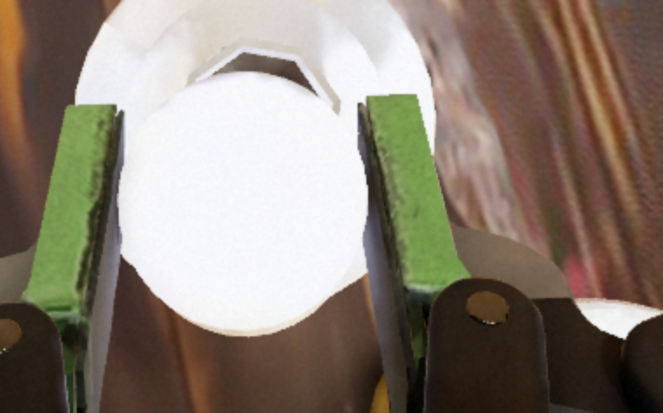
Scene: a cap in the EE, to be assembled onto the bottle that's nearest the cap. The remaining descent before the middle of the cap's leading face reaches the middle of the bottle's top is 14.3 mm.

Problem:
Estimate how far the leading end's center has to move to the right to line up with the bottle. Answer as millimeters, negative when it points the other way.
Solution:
2.0
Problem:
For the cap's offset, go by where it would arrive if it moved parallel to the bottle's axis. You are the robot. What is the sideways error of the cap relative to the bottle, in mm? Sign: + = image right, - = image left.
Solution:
-2.0 mm
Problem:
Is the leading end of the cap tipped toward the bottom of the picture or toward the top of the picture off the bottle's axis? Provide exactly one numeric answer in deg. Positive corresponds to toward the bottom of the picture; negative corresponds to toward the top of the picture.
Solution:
13
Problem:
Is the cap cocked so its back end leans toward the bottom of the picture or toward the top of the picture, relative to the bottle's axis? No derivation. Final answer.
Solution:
Up
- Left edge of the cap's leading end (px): (134, 215)
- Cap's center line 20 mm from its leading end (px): (242, 192)
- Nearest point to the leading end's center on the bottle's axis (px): (260, 121)
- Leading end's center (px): (246, 214)
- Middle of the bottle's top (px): (259, 120)
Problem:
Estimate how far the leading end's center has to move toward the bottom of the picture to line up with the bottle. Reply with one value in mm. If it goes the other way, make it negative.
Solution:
-13.4
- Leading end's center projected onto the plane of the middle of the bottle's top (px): (245, 206)
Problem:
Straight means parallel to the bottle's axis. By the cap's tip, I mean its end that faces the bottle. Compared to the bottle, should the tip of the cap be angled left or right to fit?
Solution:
Left.
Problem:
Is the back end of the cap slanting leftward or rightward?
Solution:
It slants leftward.
